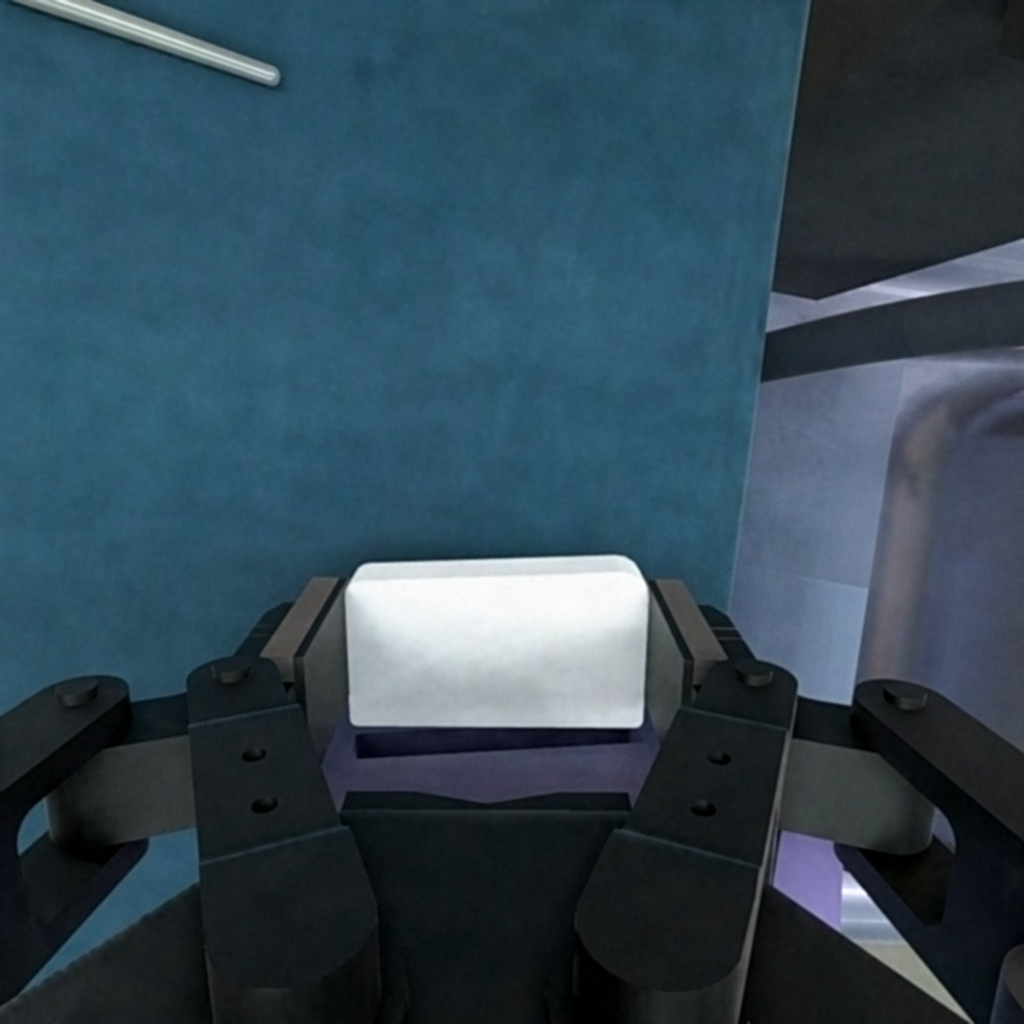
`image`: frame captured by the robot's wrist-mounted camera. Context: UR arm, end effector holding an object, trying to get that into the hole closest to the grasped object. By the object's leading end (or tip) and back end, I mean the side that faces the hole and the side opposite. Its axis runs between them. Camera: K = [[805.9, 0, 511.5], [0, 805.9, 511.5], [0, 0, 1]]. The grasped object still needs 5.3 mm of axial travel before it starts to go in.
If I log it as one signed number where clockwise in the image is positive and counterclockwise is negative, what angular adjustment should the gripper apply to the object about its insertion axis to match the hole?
-7°
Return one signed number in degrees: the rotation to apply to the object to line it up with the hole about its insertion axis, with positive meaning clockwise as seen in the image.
-7
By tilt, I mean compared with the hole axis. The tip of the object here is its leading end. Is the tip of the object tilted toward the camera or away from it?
away
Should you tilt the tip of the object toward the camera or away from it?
toward
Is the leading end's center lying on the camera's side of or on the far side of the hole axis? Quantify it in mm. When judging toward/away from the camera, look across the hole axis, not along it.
camera's side, 0.6 mm
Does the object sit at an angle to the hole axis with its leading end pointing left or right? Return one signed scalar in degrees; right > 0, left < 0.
-1
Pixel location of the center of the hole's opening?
(498, 738)
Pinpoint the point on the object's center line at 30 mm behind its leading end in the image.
(497, 569)
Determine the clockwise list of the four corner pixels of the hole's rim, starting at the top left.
(355, 733), (628, 718), (646, 742), (351, 759)
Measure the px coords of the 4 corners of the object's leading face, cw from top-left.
(360, 698), (634, 699), (643, 729), (349, 727)
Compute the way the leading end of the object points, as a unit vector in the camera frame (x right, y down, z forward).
[-0.01, 0.97, 0.25]
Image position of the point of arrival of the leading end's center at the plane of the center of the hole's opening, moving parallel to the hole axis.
(497, 739)
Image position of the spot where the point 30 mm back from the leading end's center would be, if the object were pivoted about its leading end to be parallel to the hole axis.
(495, 563)
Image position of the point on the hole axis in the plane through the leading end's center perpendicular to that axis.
(498, 712)
